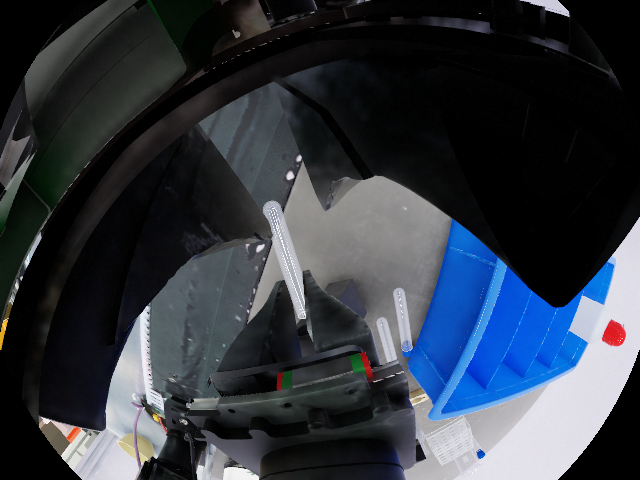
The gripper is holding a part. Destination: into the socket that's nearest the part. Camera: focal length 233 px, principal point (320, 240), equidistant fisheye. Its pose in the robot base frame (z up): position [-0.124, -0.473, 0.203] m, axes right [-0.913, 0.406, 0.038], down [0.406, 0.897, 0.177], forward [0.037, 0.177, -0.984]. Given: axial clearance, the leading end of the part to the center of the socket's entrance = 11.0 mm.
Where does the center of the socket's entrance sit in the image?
(304, 329)
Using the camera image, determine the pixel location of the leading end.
(306, 314)
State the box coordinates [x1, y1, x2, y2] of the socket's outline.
[295, 323, 314, 336]
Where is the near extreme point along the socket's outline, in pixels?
(307, 334)
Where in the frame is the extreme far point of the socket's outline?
(302, 325)
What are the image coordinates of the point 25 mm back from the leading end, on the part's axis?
(294, 279)
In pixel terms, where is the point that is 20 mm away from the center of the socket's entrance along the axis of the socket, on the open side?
(291, 306)
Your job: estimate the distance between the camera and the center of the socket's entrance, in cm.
16.3 cm
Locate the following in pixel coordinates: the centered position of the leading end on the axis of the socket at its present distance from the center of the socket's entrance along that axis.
(297, 317)
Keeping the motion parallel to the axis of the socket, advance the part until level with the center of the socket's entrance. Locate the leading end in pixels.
(313, 327)
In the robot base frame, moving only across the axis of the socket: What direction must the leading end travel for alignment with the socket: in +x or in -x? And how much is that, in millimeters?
6.8 mm +x
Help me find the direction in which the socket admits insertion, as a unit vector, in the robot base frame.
[0.00, 1.00, 0.00]
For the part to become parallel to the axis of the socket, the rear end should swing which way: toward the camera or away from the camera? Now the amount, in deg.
3° toward
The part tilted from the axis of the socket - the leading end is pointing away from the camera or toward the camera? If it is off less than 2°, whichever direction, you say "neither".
toward
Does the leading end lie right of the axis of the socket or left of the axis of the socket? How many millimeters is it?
6.2 mm right
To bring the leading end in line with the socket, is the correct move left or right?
left
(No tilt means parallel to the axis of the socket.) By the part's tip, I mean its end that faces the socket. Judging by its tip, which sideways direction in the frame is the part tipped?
Left
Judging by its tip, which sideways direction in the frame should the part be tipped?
Right
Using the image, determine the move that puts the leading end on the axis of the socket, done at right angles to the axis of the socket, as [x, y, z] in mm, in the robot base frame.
[6.8, 0.0, -1.3]
